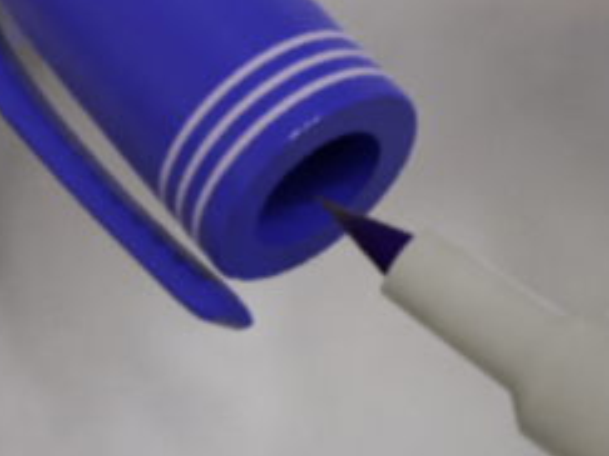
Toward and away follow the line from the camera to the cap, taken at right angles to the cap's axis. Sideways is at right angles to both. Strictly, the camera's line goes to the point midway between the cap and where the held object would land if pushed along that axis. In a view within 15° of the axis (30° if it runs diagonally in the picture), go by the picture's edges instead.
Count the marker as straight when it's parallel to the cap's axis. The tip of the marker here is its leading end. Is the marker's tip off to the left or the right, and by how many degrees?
The left, 12°
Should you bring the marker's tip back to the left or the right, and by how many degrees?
The right, 12°
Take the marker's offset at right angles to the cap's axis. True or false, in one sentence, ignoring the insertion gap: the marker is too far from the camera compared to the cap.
False, it is not too far from the camera.
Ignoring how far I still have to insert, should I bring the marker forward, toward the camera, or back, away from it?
I should bring it back.
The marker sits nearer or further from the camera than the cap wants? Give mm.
Nearer, 9 mm.
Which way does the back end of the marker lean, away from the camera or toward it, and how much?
Away from the camera, 10 degrees.
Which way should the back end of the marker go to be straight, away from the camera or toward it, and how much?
Toward the camera, 10 degrees.
